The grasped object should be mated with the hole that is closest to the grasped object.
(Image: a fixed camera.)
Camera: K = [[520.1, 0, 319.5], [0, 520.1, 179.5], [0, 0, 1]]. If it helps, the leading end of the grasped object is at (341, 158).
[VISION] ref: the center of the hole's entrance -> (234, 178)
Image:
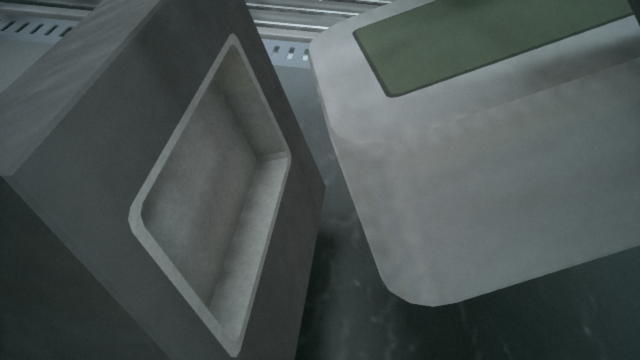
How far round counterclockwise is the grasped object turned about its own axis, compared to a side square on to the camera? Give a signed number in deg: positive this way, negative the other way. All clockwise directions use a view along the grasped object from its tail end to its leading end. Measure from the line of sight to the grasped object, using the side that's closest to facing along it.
31
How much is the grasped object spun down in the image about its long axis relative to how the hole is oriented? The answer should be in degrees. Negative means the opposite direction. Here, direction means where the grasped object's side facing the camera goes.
-4
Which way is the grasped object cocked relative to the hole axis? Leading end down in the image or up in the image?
down
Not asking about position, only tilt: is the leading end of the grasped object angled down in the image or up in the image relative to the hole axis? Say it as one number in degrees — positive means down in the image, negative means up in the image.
8
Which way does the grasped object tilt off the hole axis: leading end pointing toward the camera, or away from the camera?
toward
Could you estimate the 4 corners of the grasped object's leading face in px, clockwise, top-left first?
(303, 41), (347, 167), (388, 301), (330, 142)
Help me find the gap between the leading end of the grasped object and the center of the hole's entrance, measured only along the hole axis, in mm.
30.7
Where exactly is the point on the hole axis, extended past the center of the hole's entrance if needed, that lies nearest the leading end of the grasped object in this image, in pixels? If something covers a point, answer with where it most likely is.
(341, 157)
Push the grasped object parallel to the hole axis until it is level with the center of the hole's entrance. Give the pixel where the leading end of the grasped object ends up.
(235, 178)
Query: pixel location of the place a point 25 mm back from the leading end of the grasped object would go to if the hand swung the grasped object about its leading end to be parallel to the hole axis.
(440, 140)
